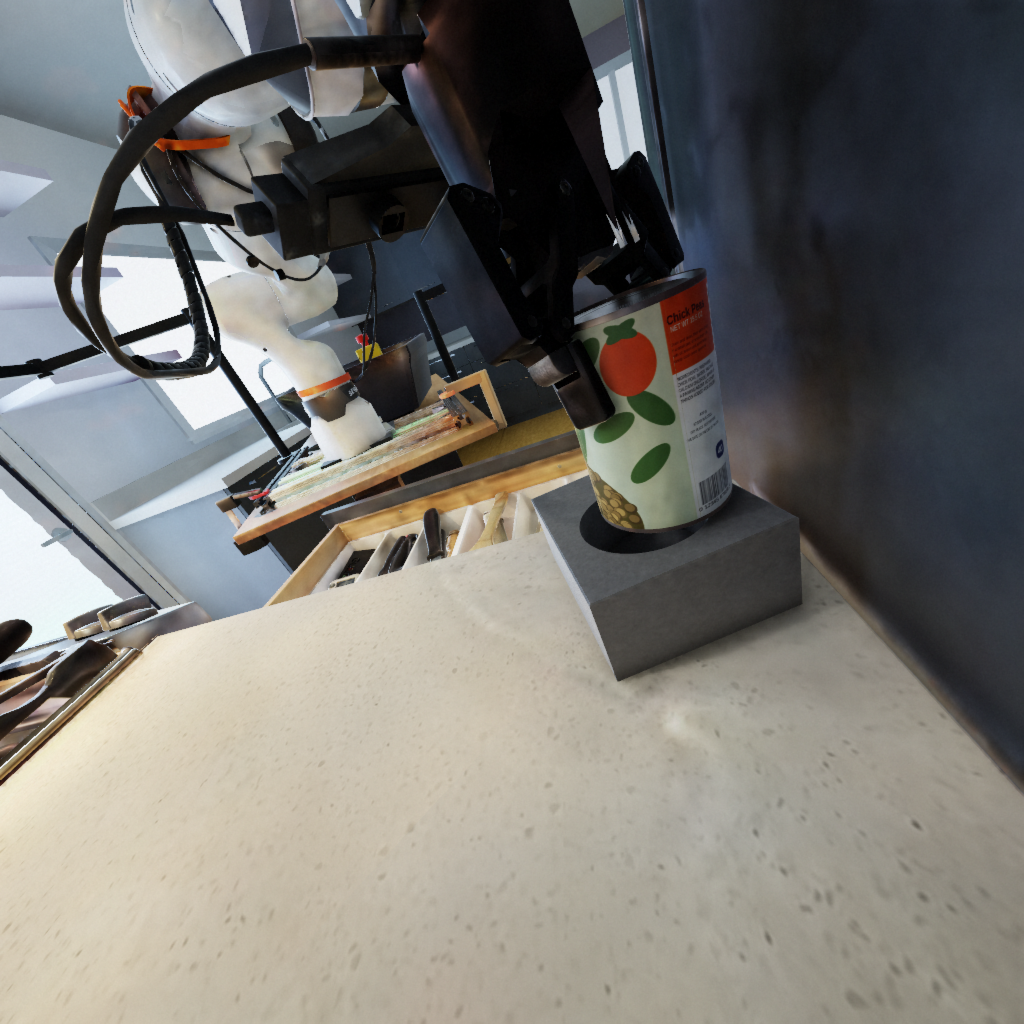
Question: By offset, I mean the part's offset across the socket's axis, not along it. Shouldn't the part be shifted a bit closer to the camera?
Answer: Yes

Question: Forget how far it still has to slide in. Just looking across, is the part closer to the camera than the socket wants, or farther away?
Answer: farther away

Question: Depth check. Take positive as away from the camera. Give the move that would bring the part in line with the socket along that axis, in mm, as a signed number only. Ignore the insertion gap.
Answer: -9

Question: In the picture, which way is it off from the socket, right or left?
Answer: right

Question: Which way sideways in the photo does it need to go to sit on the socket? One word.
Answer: left
